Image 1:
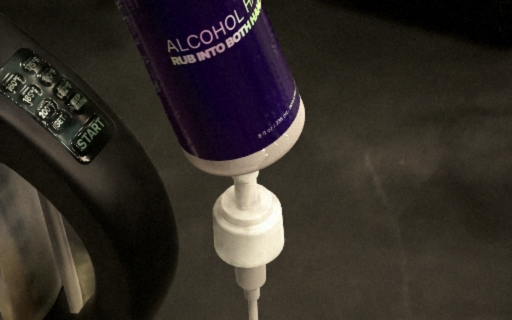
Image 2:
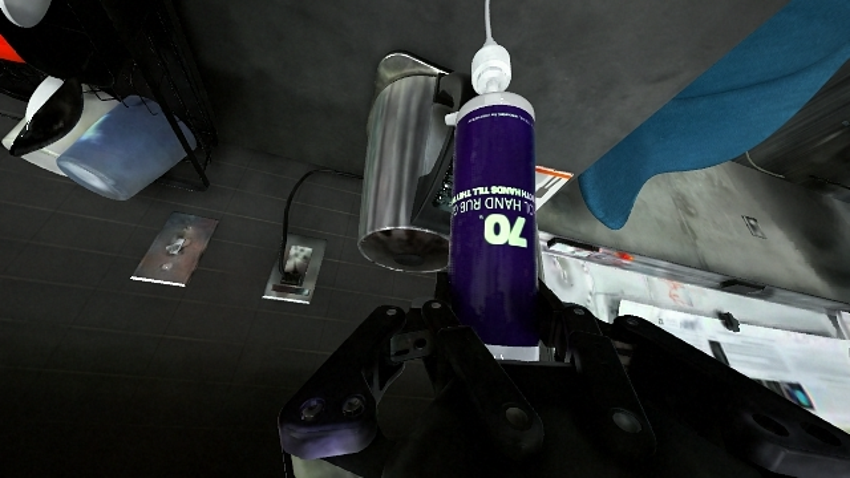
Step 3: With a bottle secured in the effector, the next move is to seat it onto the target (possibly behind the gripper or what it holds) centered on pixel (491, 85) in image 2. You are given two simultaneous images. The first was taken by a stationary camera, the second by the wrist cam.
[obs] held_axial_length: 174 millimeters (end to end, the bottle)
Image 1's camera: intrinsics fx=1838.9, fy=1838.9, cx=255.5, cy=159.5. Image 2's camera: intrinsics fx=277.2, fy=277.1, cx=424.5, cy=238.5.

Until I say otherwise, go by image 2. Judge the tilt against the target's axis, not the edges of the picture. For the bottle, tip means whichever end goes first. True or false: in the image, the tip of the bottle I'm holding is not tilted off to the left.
True

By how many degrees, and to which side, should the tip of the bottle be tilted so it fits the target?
4° to the left

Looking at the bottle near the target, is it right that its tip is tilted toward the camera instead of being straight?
Yes

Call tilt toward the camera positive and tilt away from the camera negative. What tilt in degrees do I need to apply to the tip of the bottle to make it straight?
-14°

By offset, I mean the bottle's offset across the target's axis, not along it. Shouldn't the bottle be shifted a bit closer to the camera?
No
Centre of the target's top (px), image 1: (246, 199)
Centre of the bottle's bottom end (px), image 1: (246, 135)
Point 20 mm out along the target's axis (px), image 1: (243, 162)
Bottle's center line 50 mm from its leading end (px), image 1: (204, 35)
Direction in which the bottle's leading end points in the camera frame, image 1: [0.29, 0.69, 0.66]
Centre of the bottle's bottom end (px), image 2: (493, 116)
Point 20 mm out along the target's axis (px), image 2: (492, 103)
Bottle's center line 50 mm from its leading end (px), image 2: (492, 190)
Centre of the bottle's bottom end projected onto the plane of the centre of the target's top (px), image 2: (491, 82)
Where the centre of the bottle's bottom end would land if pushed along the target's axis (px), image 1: (250, 198)
